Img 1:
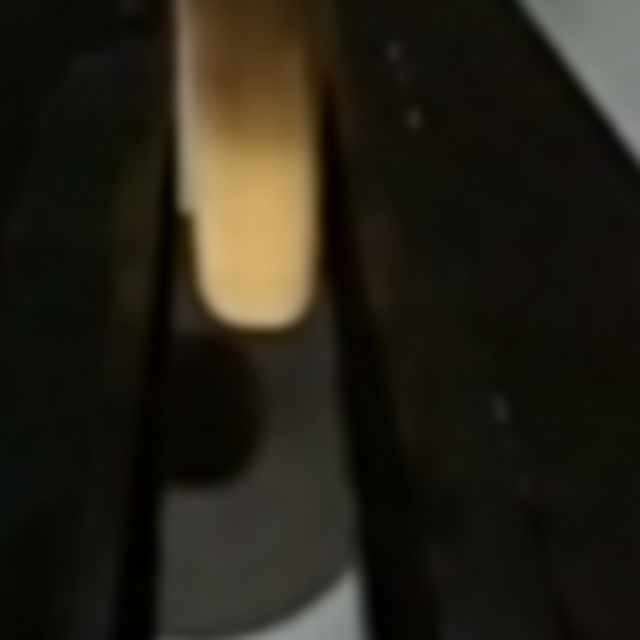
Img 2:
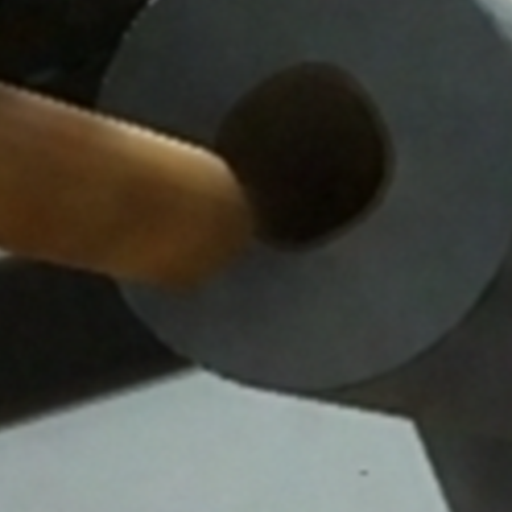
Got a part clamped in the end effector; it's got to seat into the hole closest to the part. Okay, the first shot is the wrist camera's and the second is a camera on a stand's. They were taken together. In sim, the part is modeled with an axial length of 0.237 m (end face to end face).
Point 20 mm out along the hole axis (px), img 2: (181, 113)
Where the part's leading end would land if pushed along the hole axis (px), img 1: (260, 367)
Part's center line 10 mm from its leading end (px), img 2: (130, 204)
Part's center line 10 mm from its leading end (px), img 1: (255, 181)
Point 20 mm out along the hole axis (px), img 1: (174, 229)

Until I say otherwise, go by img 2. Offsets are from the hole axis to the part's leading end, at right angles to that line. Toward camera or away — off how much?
1 mm away from the camera.
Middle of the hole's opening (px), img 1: (187, 408)
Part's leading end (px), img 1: (257, 276)
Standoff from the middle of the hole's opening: 11 mm
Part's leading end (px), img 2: (197, 222)
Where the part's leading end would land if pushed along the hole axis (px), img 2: (261, 240)
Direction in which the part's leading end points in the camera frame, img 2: [0.34, 0.08, 0.94]
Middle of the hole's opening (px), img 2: (304, 157)

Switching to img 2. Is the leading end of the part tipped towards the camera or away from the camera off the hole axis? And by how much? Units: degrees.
0.3° towards

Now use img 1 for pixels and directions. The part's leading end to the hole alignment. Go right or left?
Left

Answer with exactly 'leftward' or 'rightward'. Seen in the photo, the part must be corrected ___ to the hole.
leftward
